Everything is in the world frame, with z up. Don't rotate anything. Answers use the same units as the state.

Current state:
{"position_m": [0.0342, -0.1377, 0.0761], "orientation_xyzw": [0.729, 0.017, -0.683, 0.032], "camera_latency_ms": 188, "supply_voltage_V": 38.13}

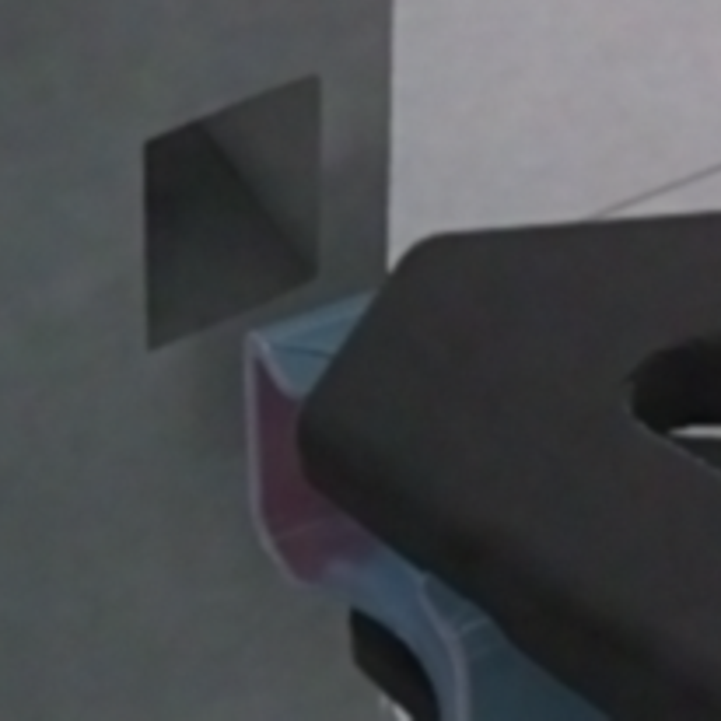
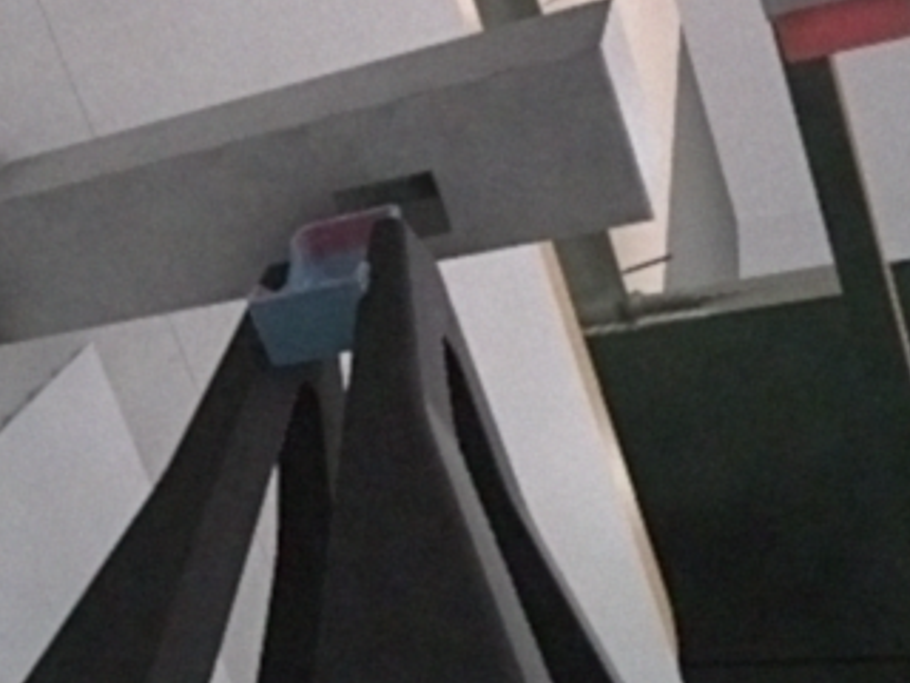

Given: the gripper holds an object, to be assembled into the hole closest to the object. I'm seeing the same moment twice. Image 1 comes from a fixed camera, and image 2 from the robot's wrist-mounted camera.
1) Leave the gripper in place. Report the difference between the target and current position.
[0.0000, 0.0000, 0.0000]
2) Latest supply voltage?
38.13 V
